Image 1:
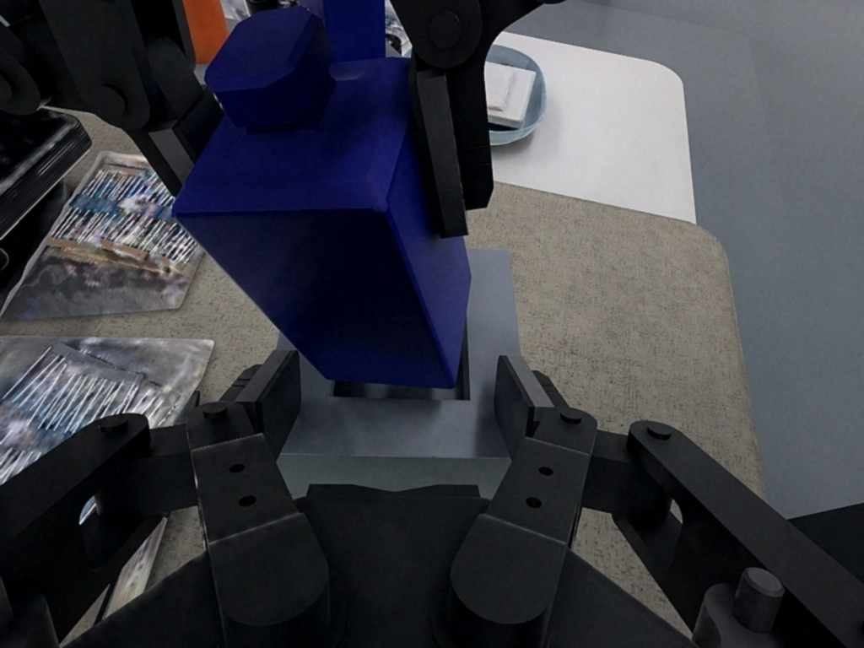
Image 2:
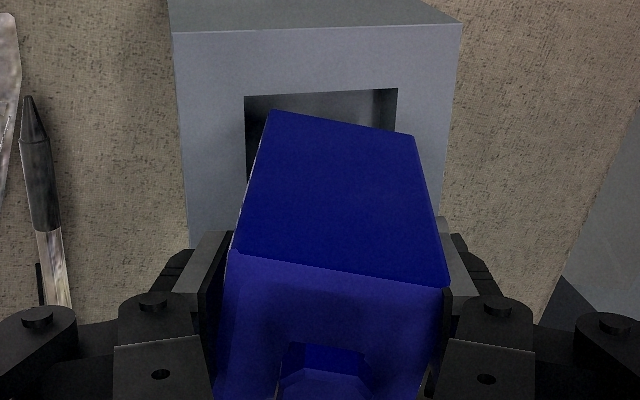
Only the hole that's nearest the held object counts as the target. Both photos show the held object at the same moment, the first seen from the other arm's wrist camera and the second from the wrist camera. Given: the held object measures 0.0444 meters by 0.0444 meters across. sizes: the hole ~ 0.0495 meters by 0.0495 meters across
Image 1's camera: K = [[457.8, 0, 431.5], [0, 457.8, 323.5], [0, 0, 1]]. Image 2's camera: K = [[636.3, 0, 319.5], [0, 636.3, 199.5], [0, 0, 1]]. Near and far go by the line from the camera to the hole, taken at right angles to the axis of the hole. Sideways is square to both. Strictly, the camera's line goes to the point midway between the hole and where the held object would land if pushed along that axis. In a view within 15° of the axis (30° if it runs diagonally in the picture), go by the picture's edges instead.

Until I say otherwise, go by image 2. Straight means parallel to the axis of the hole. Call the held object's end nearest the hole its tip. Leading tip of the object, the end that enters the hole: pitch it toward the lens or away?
Toward the lens
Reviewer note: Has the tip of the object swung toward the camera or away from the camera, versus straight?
The tip has swung 7° away from the camera.
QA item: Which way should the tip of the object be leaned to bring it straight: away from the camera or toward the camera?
The tip should be leaned 7° toward the camera.
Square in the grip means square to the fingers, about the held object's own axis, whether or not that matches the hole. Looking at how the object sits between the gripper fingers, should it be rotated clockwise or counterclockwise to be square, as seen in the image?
Counterclockwise
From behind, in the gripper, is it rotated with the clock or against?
with
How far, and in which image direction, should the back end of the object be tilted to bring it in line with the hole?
14° to the right
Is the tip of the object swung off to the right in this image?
Yes.
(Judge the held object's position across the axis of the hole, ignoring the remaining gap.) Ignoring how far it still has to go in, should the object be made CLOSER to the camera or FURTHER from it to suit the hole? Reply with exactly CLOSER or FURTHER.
CLOSER
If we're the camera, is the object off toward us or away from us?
away from us
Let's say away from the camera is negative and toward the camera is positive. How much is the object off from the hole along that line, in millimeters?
-2.1 mm
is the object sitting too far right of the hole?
no
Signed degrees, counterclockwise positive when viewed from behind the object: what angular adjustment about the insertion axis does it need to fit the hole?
+9
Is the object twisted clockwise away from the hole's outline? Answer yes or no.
Yes
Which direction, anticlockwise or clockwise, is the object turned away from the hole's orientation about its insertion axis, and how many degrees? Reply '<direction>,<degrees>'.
clockwise,9
